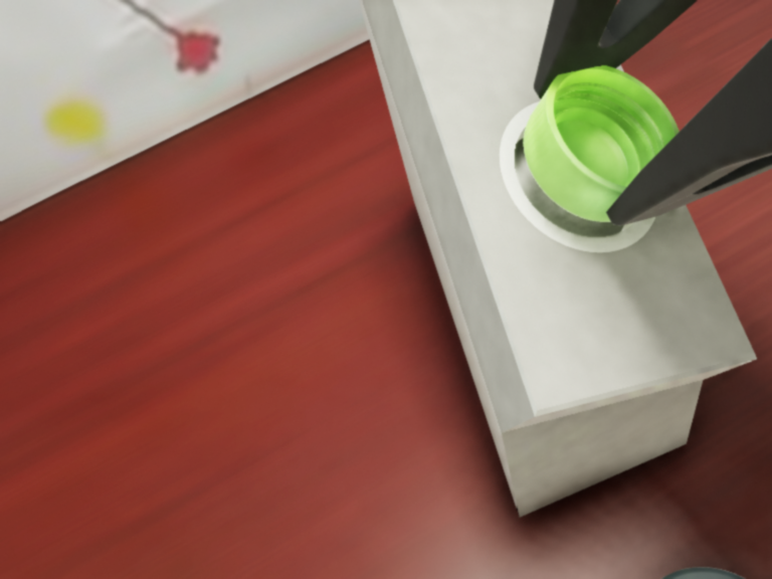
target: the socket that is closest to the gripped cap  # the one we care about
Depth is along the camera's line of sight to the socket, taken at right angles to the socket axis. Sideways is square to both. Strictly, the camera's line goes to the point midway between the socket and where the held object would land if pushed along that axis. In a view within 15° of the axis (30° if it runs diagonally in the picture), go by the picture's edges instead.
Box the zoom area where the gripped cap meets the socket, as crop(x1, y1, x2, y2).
crop(430, 40, 680, 290)
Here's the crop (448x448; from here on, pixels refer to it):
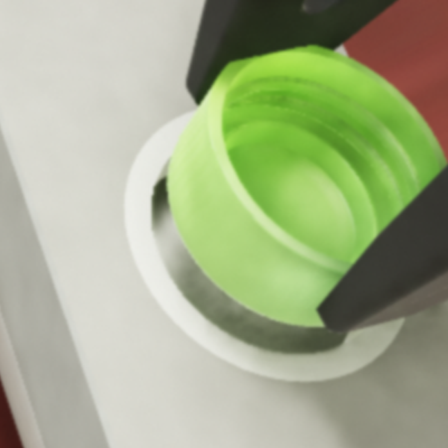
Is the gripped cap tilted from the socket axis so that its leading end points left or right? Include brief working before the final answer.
Leading end at [275, 219]
10 mm back along its center line: [321, 169]
If it were straight, that would be at [317, 171]
The difference has a component of 2.5 px right
At about 8.97 px/mm, that's 2.5 / 8.97 = 0.3 mm
Its rear end leans asin(0.3 / 10) = 2° that way, so its leading end points left
=> Left
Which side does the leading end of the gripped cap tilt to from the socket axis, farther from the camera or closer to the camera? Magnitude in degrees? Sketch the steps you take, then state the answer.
Leading end at [275, 219]
10 mm back along its center line: [321, 169]
If it were straight, that would be at [317, 171]
The difference has a component of 4.3 px farther from the camera
At about 6.72 px/mm, that's 4.3 / 6.72 = 0.6 mm
Its rear end leans asin(0.6 / 10) = 3° that way, so its leading end points closer to the camera
=> 3° closer
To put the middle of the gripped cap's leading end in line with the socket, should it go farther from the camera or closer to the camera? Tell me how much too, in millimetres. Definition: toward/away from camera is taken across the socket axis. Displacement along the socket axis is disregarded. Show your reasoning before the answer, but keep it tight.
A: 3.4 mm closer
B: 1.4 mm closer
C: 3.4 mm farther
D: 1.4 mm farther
Leading end at [275, 219], socket at [270, 236]
Gap along the axis ≈ 4.4 mm
Pushed straight in, it lands at [258, 239]
Its miss has a component of 9.1 px closer to the camera
Scale that way ≈ 6.35 px/mm
Offset = 9.1 / 6.35 = 1.4 mm
=> D
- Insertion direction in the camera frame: [-0.19, 0.37, 0.91]
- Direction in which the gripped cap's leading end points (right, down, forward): [-0.25, 0.39, 0.88]
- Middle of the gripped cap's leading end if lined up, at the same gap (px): [287, 217]
